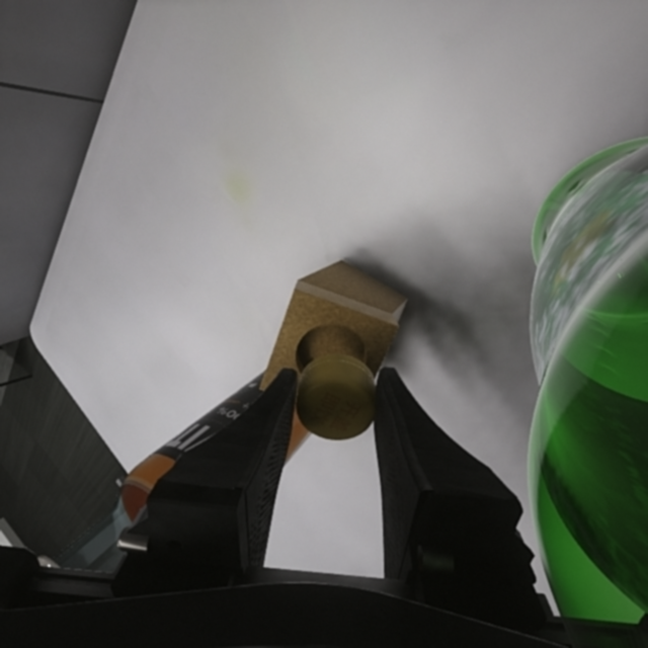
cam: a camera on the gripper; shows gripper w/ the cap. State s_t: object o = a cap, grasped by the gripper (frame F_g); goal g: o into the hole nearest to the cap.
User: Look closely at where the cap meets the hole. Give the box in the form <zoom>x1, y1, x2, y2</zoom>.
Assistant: <zoom>270, 280, 410, 420</zoom>
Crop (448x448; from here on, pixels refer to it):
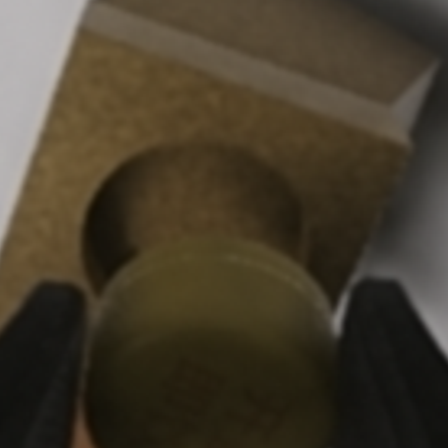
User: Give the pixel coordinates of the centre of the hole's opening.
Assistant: (194, 247)
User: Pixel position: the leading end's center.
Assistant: (214, 336)
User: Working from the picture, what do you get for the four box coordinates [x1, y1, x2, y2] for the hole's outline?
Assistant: [80, 139, 308, 347]
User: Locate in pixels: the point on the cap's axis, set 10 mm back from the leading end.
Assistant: (211, 388)
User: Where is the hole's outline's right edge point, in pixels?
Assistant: (309, 243)
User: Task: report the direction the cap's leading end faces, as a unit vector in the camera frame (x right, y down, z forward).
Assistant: [0.07, -0.47, 0.88]
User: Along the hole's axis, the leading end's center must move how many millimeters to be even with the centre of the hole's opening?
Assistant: 27.8 mm
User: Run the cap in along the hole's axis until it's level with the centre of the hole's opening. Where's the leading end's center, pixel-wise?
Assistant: (209, 247)
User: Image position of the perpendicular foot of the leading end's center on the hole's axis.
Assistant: (196, 335)
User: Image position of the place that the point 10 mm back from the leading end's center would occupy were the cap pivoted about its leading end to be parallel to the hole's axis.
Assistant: (216, 376)
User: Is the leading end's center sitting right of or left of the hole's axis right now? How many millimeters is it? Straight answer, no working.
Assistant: 2.2 mm right
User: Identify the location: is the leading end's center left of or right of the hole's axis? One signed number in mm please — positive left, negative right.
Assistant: -2.2
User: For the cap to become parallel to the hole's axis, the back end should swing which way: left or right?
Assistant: right
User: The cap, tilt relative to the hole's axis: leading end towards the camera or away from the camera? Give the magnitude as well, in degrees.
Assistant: 9.3° towards
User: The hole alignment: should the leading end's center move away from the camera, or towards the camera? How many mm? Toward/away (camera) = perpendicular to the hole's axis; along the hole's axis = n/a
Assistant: 0.2 mm towards
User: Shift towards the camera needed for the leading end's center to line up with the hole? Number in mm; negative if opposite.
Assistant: +0.2
